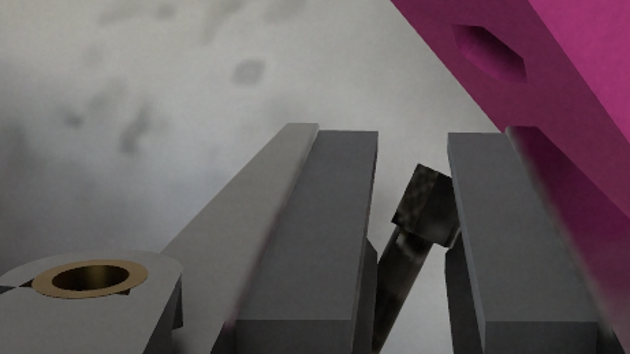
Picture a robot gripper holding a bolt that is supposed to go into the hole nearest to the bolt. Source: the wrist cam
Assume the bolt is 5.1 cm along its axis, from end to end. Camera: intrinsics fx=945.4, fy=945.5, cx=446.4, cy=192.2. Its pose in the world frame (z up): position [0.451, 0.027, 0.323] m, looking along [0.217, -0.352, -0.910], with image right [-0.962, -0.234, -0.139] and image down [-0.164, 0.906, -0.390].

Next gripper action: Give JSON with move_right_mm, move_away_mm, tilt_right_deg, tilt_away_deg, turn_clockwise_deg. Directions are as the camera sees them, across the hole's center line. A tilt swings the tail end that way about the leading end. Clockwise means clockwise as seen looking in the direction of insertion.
{"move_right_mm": -4.7, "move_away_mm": -2.6, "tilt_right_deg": -9, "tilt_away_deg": -14, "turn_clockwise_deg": 0}
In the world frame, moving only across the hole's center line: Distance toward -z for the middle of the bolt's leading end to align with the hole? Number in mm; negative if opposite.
-4.1
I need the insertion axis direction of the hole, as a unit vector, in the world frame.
[-0.33, -0.94, 0.00]
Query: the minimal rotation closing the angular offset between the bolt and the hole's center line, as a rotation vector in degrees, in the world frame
[15, -5, -4]
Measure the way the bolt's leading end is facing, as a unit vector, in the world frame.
[-0.26, -0.92, 0.28]
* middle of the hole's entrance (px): (490, 54)
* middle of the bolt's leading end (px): (449, 176)
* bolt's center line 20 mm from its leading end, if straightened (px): (362, 303)
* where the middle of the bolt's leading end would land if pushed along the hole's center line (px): (514, 80)
